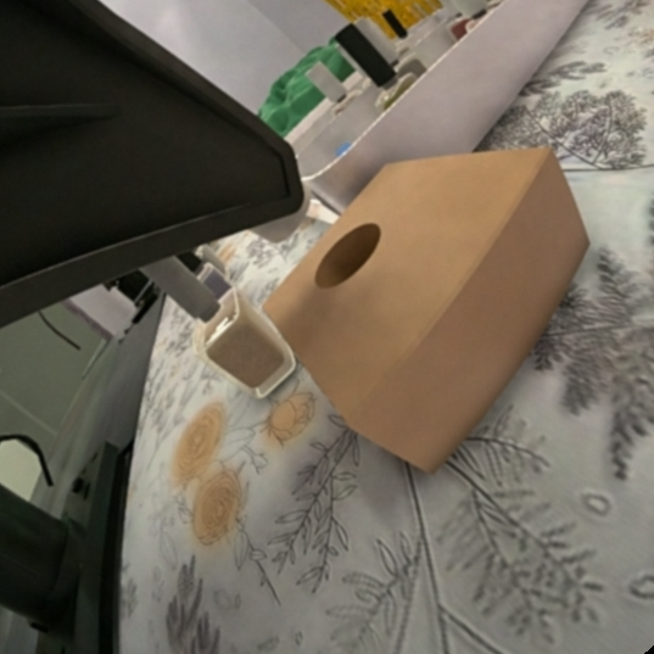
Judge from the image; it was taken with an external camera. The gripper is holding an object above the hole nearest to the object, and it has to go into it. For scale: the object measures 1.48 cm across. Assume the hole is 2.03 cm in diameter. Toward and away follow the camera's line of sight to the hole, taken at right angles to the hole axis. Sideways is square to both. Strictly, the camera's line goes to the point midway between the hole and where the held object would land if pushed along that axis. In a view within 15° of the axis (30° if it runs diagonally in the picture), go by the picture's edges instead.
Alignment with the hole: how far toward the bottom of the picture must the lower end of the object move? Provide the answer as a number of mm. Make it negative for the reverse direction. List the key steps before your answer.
Leading end at x=288, y=213, hole at x=346, y=254
Gap along the axis ≈ 17.2 mm
Pushed straight in, it lands at x=340, y=264
Its miss has a component of 11.1 px toward the bottom of the picture
Scale that way ≈ 4.27 px/mm
Offset = 11.1 / 4.27 = 2.6 mm
Final answer: -2.6
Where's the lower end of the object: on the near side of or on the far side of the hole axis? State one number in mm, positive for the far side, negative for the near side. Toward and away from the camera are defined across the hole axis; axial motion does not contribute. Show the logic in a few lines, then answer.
Leading end at x=288, y=213, hole at x=346, y=254
Gap along the axis ≈ 17.2 mm
Pushed straight in, it lands at x=340, y=264
Its miss has a component of 2.4 px to the near side
Scale that way ≈ 1.75 px/mm
Offset = 2.4 / 1.75 = 1.4 mm
Final answer: -1.4
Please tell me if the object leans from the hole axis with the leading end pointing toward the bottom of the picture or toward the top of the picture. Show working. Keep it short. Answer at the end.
Leading end at x=288, y=213
10 mm back along its center line: x=251, y=190
If it were straight, that would be at x=255, y=181
The difference has a component of 8.8 px toward the bottom of the picture
At about 4.84 px/mm, that's 8.8 / 4.84 = 1.8 mm
Its tail end leans asin(1.8 / 10) = 10° that way, so its leading end points toward the top of the picture
Final answer: up
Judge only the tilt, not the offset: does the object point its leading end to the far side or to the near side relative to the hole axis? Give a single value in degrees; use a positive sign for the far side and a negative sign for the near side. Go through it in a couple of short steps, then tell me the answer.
If it were straight, the object would be seen about 77° from end-on
It's seen about 63° from end-on
Its tail end leans 77 - 63 = 14° to the near side, so its leading end points to the far side
Final answer: 14
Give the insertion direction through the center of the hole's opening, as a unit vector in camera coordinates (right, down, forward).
[0.68, 0.63, 0.36]
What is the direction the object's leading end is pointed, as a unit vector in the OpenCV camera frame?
[0.73, 0.39, 0.56]
